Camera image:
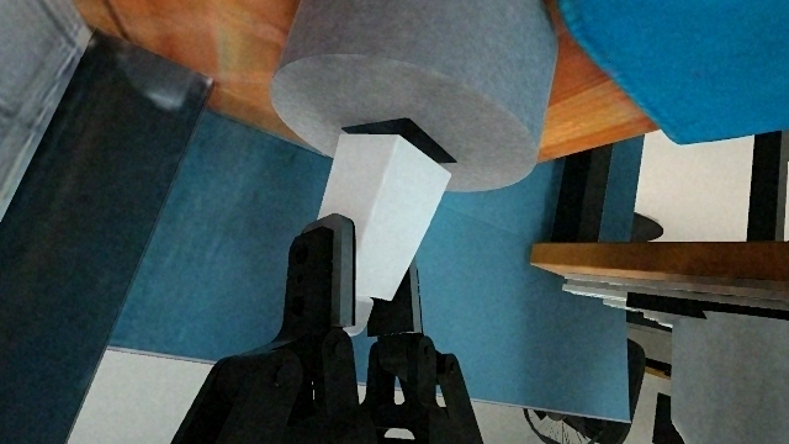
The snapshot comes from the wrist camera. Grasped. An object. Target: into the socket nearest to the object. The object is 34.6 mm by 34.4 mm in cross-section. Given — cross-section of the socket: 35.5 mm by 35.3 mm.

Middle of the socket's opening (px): (399, 145)
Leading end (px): (396, 153)
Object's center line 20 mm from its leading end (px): (379, 200)
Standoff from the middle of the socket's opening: 3.7 mm
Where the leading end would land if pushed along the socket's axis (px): (398, 144)
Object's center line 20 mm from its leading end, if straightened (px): (383, 200)
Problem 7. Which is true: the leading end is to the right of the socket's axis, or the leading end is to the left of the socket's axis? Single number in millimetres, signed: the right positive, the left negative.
-0.4
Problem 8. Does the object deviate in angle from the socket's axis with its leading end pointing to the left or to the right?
Right
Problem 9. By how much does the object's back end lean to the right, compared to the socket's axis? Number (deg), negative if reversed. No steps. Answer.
-4
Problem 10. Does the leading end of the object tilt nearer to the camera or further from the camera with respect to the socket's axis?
Nearer
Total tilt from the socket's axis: 7°
